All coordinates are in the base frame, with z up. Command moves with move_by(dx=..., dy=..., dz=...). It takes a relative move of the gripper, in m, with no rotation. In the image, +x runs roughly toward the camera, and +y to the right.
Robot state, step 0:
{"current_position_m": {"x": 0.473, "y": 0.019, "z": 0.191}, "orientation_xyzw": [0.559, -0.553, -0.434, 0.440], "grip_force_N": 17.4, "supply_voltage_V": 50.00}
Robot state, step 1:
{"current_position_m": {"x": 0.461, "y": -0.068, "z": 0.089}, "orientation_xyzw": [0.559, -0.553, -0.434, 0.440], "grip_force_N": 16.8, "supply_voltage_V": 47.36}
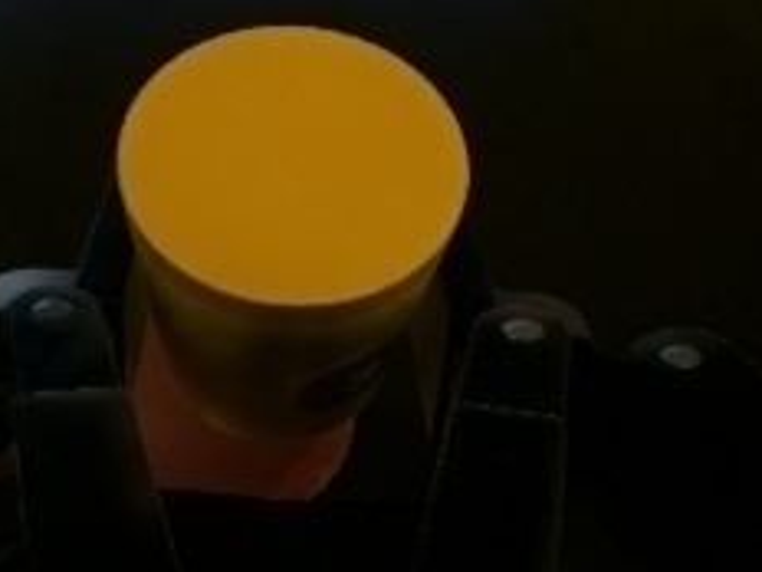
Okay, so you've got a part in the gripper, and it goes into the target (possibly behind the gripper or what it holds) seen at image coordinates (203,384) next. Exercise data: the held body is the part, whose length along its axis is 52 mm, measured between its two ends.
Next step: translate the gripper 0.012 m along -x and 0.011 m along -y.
move_by(dx=-0.012, dy=-0.011, dz=0.000)
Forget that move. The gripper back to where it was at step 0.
move_by(dx=0.012, dy=0.087, dz=0.102)
